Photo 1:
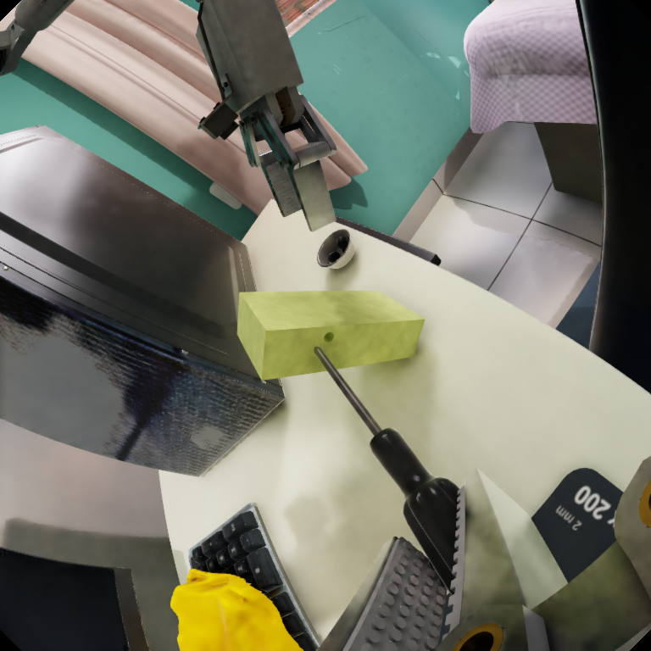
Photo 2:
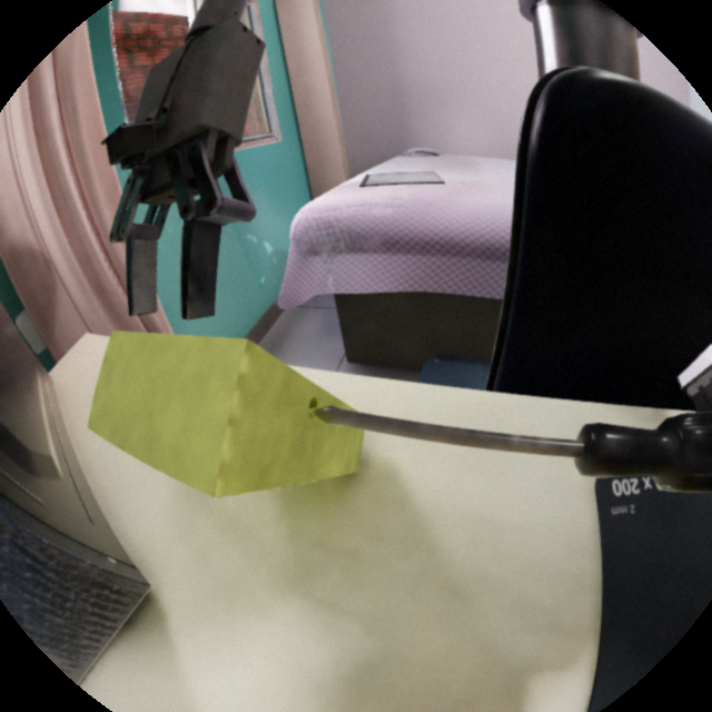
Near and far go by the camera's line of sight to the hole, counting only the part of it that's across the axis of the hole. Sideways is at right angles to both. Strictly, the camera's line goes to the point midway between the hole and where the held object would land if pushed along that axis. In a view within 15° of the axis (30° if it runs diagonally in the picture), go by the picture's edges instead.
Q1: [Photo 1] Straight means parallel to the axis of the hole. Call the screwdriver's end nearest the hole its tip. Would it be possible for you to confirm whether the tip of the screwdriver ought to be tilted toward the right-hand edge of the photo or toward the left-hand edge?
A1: It ought to be tilted toward the left-hand edge.
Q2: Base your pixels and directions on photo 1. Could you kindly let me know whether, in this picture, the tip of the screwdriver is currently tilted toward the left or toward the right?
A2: The tip is tilted toward the right.
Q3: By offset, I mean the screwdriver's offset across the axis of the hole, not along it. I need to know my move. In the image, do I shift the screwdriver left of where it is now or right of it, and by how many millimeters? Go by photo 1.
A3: Right of it, 8 mm
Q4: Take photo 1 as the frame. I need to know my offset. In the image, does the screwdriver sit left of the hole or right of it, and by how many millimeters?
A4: Left of it, 8 mm
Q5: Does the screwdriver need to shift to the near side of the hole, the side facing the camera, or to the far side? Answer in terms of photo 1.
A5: far
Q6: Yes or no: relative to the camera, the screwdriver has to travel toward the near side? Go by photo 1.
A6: No
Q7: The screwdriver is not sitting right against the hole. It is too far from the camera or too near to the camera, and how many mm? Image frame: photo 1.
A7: Too near to the camera, by 6 mm.
